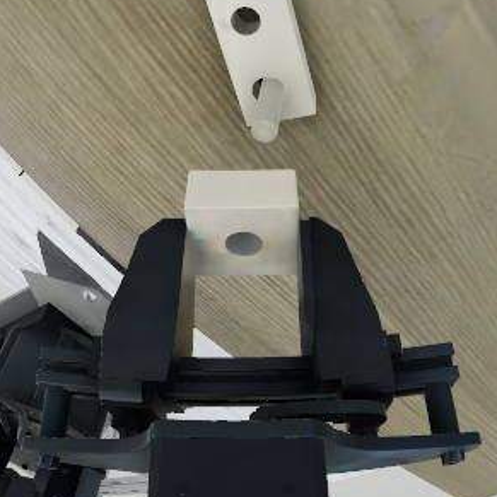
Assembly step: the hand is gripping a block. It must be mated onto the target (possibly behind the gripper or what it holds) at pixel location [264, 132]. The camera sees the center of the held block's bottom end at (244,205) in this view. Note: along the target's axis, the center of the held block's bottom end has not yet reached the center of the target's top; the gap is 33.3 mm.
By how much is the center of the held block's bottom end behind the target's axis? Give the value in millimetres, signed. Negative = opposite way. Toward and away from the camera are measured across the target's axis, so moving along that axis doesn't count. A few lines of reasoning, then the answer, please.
Leading end at (244,205), target at (264,132)
Gap along the axis ≈ 33.3 mm
Pushed straight on, it lands at (256,145)
Its miss has a component of 14.6 px away from the viewer
Scale that way ≈ 2.45 px/mm
Offset = 14.6 / 2.45 = 6.0 mm
Answer: 6.0

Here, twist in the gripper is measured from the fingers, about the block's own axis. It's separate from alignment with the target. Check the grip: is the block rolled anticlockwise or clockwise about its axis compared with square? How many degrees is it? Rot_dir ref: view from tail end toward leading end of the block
0°

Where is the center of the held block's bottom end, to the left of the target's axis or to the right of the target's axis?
Left

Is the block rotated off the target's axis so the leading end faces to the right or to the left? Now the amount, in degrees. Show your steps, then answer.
Leading end at (244,205)
10 mm back along its center line: (243,231)
If it were straight, that would be at (239,228)
The difference has a component of 4.5 px to the right
At about 3.59 px/mm, that's 4.5 / 3.59 = 1.3 mm
Its tail end leans asin(1.3 / 10) = 7° that way, so its leading end points to the left
Answer: Left, 7°

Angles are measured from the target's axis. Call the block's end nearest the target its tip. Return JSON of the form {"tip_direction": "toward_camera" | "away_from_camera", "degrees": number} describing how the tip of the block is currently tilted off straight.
{"tip_direction": "toward_camera", "degrees": 5}
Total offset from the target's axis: 6.2 mm
